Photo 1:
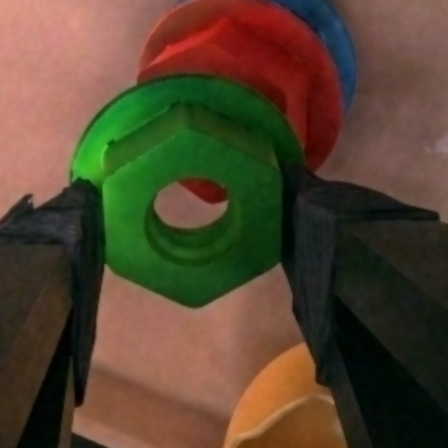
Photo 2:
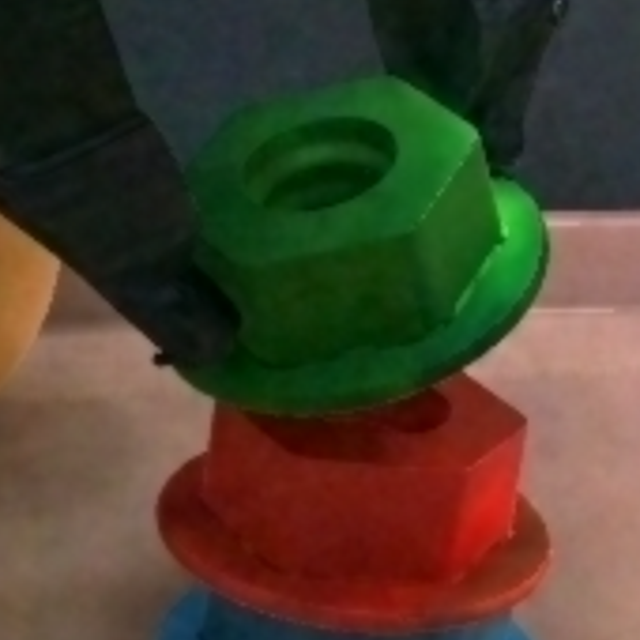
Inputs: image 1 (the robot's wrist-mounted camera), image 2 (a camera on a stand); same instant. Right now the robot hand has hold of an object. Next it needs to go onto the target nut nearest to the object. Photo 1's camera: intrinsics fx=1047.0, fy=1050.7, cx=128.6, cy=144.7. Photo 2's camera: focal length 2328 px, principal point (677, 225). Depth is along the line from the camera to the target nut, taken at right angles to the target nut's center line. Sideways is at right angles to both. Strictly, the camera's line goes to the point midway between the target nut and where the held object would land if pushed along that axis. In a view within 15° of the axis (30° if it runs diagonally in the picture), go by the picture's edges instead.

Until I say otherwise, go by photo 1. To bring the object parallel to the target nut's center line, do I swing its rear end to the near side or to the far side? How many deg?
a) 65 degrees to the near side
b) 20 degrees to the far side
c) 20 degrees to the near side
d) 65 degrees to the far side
b
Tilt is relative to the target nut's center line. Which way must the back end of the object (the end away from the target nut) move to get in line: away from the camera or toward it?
Away from the camera
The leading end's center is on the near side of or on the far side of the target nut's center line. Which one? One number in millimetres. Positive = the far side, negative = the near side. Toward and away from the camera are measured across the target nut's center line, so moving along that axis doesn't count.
4.1
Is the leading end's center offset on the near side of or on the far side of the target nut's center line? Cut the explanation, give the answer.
Far side
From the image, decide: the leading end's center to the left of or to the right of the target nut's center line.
Right
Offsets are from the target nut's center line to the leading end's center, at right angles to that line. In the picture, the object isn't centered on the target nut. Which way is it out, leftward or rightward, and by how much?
Rightward, 3.4 mm
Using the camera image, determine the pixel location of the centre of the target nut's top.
(208, 127)
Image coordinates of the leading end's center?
(187, 183)
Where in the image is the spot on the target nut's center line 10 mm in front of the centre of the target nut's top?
(182, 154)
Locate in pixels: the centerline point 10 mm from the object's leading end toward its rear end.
(192, 213)
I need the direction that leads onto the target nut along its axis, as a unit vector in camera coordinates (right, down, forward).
[0.43, -0.40, 0.81]
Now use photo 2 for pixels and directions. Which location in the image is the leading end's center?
(354, 285)
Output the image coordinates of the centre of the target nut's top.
(375, 400)
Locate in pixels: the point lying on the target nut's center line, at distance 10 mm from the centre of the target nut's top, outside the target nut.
(391, 292)
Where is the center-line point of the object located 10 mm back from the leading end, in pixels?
(327, 193)
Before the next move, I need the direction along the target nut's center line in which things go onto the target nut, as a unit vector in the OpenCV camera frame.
[-0.18, 0.93, 0.31]
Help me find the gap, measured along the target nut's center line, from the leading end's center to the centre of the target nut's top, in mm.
8.4 mm
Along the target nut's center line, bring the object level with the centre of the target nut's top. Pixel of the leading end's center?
(341, 375)
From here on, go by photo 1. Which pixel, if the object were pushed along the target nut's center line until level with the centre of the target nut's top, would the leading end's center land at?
(209, 159)
